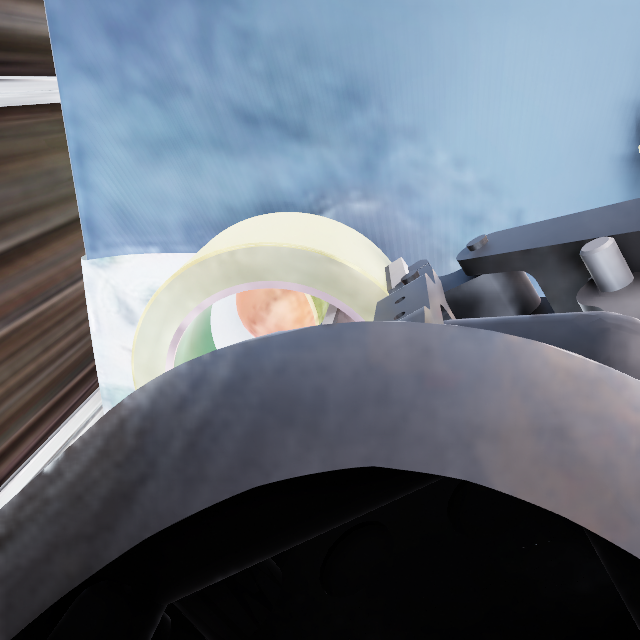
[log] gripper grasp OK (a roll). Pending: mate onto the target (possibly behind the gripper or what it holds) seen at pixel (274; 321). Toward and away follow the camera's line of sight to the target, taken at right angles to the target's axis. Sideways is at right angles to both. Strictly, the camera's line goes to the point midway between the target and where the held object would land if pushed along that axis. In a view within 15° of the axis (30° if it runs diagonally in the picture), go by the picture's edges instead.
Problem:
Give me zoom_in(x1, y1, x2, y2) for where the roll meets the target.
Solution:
zoom_in(80, 150, 430, 500)
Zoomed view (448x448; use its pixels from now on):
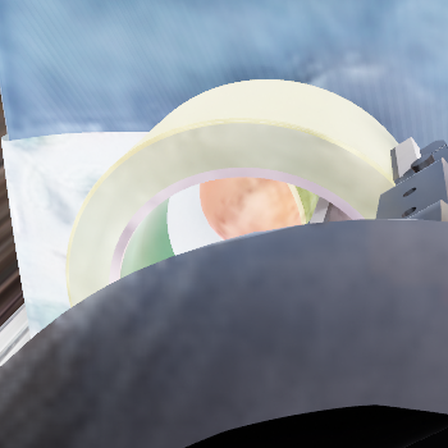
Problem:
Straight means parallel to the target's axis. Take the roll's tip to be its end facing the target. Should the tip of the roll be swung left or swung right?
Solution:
It should be swung right.
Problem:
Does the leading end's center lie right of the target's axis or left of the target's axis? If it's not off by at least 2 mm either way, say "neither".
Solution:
right
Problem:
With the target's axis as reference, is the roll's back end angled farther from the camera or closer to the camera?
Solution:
closer
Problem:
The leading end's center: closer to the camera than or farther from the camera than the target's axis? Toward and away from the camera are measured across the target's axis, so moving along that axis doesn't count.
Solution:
closer
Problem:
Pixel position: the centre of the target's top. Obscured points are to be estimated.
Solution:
(248, 219)
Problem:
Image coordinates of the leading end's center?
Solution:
(273, 230)
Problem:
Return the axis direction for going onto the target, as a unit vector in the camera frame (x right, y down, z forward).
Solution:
[0.14, -0.45, 0.88]
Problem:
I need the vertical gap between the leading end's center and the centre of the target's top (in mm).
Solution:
7.4 mm
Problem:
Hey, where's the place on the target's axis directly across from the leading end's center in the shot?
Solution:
(243, 229)
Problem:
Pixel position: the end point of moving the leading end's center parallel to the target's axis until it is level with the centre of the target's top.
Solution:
(277, 220)
